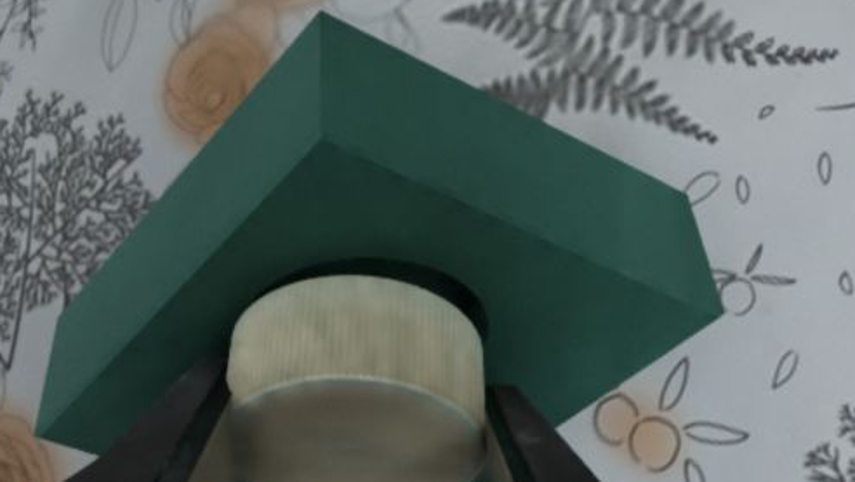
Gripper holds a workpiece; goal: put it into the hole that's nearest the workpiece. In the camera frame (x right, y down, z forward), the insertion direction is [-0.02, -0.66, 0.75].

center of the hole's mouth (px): [364, 335]
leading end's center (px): [356, 352]
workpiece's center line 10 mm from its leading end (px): [353, 427]
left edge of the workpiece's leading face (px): [232, 349]
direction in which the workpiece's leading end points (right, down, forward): [0.05, -0.65, 0.76]
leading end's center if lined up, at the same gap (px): [365, 361]
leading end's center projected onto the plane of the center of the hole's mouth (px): [355, 326]
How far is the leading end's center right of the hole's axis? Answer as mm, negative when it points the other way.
-1.0
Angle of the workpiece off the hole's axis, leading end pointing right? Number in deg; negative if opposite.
+4
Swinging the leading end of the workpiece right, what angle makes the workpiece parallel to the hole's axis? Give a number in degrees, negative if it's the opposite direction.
-4
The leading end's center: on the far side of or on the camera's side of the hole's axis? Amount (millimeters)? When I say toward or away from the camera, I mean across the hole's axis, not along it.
1.9 mm to the camera's side
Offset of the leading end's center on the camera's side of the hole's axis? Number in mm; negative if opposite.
+1.9
